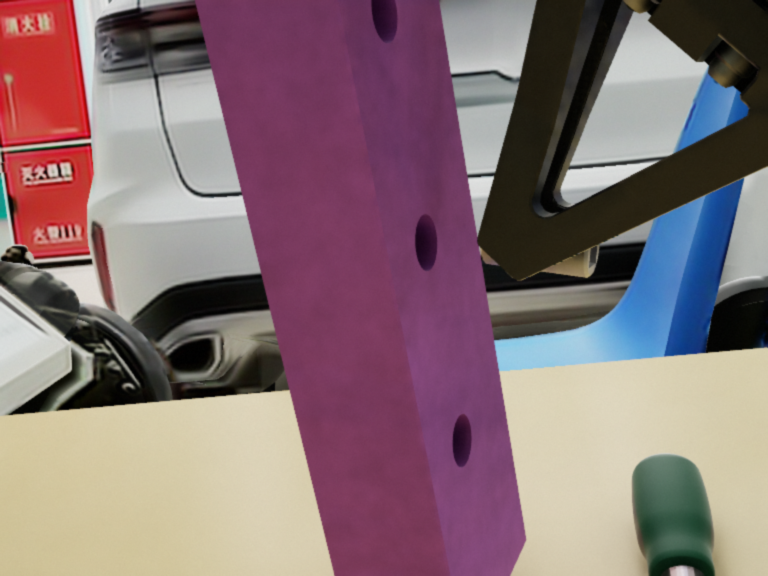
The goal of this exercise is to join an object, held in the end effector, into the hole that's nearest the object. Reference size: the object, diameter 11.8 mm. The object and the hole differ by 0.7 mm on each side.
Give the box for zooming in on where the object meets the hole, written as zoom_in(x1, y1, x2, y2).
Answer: zoom_in(370, 60, 650, 340)
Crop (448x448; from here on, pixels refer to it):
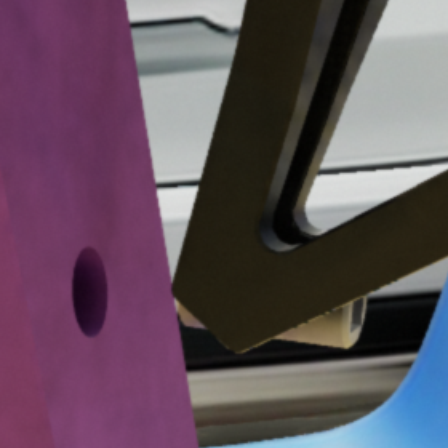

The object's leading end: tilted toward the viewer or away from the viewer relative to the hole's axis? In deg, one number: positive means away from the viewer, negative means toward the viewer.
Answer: -2

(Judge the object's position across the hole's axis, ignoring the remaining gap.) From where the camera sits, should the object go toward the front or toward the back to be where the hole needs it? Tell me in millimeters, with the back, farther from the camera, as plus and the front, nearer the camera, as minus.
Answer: +2 mm

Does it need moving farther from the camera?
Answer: Yes.

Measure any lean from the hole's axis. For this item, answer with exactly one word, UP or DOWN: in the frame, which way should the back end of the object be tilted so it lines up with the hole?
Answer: UP

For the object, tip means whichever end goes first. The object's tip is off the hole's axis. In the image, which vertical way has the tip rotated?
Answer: Up

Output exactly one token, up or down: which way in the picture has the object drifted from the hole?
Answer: up

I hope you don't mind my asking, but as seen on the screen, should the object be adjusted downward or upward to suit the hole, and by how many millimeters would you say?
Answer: Downward, 1 mm
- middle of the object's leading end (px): [189, 283]
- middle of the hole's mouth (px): [90, 292]
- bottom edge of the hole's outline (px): [91, 337]
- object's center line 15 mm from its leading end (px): [293, 297]
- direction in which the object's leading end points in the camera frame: [-0.91, -0.14, 0.38]
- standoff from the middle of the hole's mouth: 16 mm
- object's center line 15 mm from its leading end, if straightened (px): [293, 280]
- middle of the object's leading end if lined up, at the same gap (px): [194, 288]
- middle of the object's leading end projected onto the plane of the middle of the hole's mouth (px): [84, 287]
